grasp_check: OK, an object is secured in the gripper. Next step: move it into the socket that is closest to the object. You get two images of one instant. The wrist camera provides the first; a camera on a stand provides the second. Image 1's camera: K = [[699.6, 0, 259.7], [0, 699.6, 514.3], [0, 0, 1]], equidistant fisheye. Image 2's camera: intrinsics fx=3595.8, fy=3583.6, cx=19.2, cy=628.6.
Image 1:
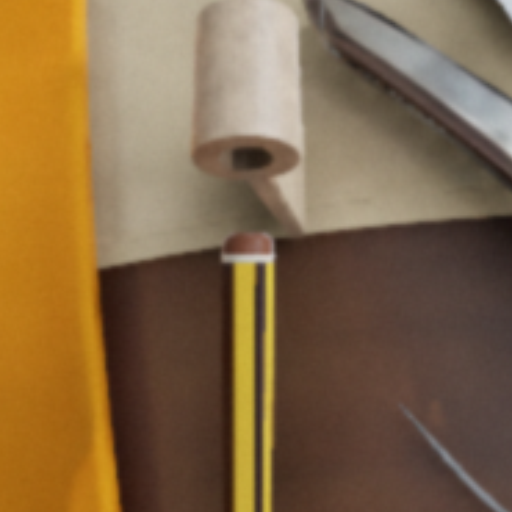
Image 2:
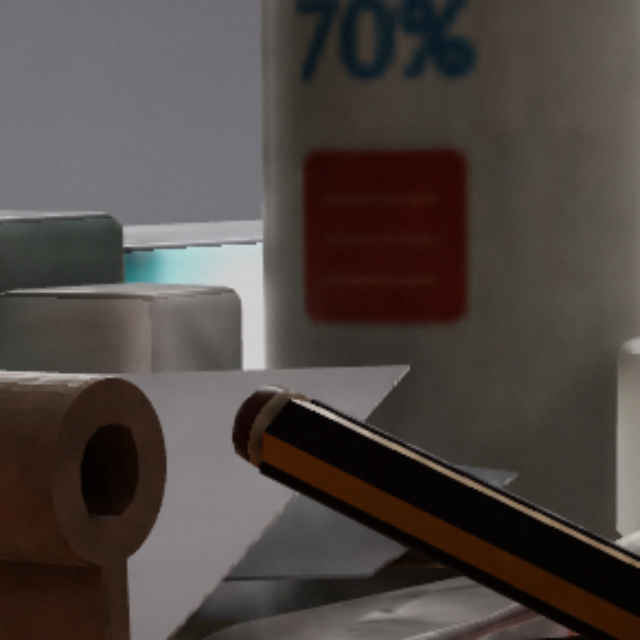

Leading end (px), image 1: (248, 232)
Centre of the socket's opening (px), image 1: (246, 159)
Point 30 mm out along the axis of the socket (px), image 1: (246, 363)
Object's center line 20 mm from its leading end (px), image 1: (247, 379)
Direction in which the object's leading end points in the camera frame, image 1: [0.01, -0.92, -0.39]
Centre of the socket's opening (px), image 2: (109, 471)
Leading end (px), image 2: (250, 417)
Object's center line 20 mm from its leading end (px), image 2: (445, 513)
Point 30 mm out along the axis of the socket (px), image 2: (423, 491)
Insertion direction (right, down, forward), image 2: [-0.78, -0.08, 0.63]
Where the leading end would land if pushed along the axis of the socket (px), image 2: (118, 411)
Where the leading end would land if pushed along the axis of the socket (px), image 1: (248, 143)
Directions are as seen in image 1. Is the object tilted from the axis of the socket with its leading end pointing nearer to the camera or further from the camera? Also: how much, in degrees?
19.1° nearer
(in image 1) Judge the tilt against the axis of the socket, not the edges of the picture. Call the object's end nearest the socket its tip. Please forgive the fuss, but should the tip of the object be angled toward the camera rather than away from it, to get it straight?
No
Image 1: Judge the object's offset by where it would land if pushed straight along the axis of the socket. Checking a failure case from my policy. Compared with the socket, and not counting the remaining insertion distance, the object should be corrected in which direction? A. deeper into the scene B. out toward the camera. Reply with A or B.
A
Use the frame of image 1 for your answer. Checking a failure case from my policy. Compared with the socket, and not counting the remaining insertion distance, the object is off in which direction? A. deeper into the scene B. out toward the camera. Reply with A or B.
B
